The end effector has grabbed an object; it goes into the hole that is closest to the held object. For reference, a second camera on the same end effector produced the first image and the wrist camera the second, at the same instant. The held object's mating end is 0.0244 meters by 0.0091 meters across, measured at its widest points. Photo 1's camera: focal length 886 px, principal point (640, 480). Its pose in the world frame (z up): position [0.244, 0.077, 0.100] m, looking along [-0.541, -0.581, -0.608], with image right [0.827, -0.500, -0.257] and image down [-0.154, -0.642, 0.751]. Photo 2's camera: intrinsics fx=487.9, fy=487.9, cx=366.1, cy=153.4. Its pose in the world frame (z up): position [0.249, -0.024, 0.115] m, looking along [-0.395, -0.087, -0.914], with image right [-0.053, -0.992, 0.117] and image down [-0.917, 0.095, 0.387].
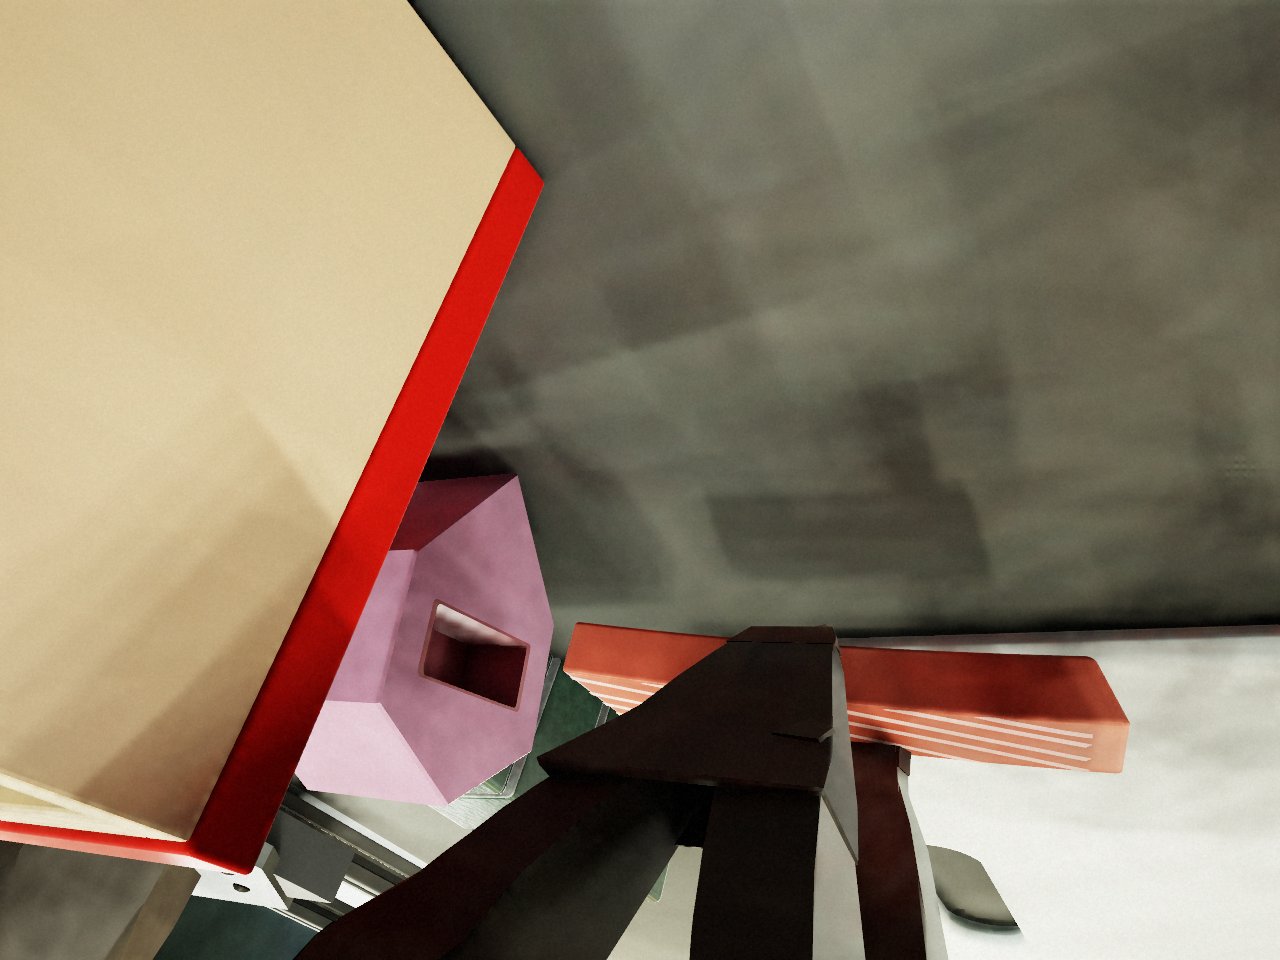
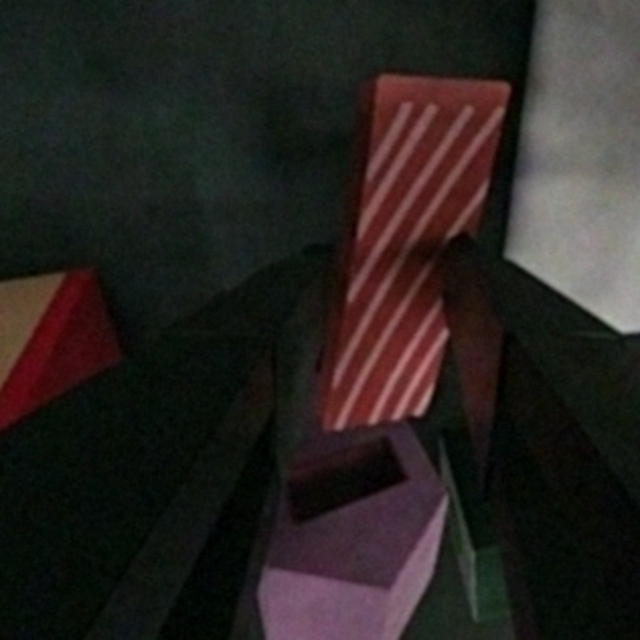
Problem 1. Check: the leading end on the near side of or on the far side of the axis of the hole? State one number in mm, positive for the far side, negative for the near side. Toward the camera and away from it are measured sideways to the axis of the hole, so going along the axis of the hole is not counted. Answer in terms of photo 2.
1.7
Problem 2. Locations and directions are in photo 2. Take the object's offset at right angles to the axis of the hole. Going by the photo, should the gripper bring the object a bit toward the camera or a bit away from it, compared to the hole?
A bit toward the camera, 1.7 mm.
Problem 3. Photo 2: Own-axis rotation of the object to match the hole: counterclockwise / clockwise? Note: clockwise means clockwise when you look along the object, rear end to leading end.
Counterclockwise
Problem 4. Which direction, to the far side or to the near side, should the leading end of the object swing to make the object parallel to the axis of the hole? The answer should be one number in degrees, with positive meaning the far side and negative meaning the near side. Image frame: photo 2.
-0.8
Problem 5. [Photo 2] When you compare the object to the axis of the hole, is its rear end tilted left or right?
Right
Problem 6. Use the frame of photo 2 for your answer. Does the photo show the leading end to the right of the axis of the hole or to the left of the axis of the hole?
Right
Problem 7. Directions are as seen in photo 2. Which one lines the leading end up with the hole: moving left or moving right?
Left
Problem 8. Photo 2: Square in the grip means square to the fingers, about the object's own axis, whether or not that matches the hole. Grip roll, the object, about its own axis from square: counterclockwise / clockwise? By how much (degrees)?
20.4° counterclockwise
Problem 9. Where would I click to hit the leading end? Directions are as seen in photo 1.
(597, 671)
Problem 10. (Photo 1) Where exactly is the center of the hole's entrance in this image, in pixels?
(479, 658)
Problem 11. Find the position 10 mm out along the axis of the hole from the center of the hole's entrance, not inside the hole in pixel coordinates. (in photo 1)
(524, 659)
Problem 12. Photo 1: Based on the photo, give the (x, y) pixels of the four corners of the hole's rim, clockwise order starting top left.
(438, 602), (527, 645), (515, 708), (421, 673)
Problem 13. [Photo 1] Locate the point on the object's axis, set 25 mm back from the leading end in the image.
(735, 684)
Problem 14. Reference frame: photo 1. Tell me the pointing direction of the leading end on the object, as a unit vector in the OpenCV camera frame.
[-0.90, 0.01, 0.44]
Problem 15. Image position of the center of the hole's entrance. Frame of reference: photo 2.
(345, 476)
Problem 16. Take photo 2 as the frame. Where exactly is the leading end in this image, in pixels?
(370, 407)
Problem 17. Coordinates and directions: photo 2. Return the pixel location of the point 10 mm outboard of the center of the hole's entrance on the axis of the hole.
(347, 448)
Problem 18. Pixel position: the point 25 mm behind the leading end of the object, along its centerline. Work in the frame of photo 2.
(387, 324)
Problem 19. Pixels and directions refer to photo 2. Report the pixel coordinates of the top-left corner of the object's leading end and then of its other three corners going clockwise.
(314, 399), (411, 384), (425, 414), (323, 434)
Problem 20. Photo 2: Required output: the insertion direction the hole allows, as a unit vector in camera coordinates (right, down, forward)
[-0.07, 0.92, 0.38]
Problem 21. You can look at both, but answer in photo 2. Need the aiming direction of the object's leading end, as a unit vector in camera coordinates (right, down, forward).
[-0.14, 0.91, 0.40]
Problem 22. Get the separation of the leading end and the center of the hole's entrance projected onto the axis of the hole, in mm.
22.1
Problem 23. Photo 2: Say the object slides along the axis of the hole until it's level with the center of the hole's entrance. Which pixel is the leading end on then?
(363, 471)
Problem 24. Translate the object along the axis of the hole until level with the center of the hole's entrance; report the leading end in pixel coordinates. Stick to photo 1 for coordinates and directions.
(493, 667)
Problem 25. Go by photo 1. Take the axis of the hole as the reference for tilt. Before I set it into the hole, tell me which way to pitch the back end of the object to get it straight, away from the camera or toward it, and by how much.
Toward the camera by 2.5°
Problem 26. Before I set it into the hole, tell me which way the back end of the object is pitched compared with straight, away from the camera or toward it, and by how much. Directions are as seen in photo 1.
Away from the camera by 2.5°
